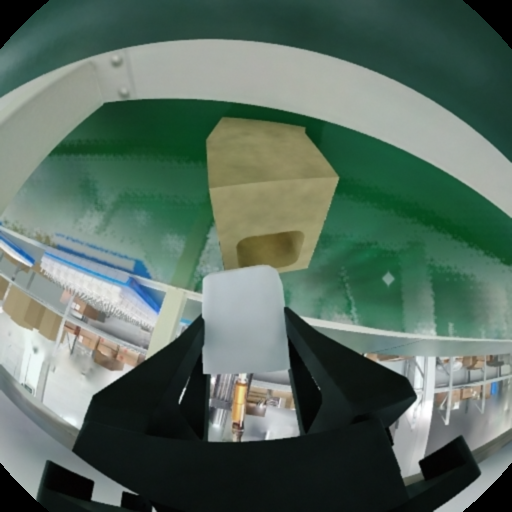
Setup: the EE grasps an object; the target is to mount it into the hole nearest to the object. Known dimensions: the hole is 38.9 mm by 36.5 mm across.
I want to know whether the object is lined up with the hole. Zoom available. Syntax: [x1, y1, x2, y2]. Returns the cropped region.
[120, 210, 370, 460]
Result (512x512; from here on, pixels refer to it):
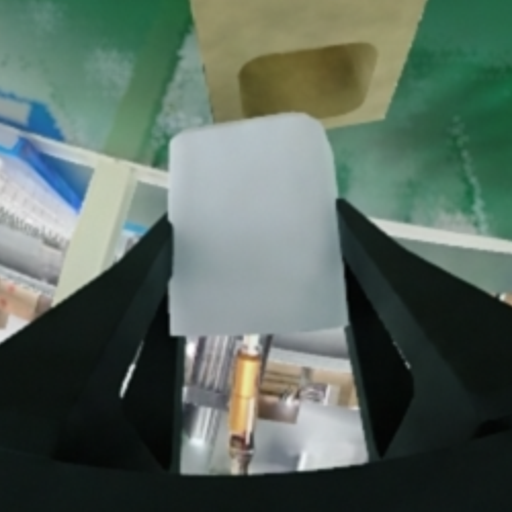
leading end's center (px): (255, 144)
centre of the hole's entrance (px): (307, 88)
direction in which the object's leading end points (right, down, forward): [-0.07, -0.88, 0.47]
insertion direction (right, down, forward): [-0.19, -0.81, 0.55]
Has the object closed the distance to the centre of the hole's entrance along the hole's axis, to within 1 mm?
no
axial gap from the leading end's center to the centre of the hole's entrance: 16.4 mm
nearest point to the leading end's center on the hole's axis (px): (321, 138)
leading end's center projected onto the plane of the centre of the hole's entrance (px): (245, 92)
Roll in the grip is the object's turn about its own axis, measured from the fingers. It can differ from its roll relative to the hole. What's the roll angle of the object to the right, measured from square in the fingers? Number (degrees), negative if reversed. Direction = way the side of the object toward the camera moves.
-15
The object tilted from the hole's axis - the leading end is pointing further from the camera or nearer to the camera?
nearer
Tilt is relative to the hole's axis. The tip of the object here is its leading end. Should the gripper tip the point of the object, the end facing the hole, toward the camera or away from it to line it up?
Away from it
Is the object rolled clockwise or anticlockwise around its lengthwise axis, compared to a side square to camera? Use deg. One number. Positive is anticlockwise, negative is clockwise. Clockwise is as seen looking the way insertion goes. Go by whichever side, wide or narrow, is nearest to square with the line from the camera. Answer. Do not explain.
15
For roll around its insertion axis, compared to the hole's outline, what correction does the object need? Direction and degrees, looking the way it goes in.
Clockwise 15°
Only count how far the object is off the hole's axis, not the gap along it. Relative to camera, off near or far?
Near
